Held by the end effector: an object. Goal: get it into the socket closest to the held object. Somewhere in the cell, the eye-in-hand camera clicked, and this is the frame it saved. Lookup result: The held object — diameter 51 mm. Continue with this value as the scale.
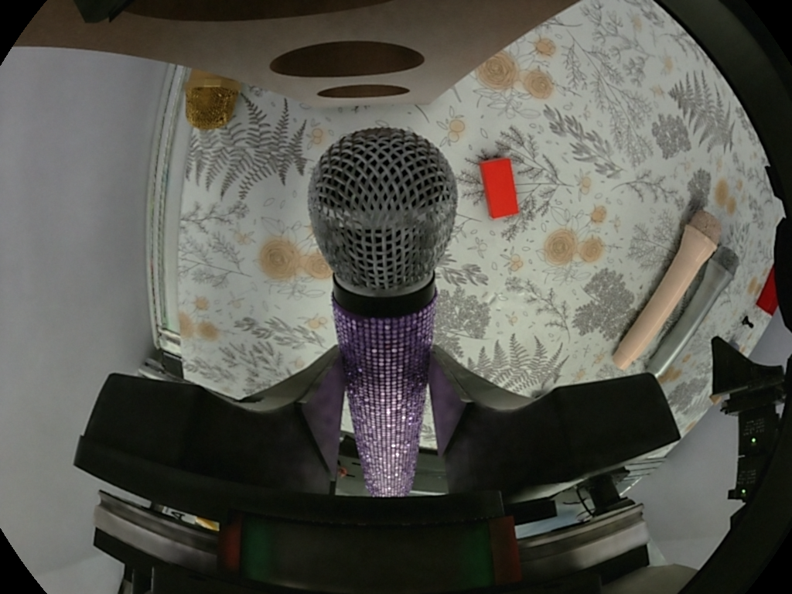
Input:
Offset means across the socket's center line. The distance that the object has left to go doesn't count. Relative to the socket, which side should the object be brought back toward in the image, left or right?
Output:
Left
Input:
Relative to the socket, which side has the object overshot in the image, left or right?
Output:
Right
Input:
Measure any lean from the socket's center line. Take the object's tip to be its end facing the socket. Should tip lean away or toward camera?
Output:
away
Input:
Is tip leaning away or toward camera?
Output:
toward
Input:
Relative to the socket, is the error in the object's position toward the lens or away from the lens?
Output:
Toward the lens
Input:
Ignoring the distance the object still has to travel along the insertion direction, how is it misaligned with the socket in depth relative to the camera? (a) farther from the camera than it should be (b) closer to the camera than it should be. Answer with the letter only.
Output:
b
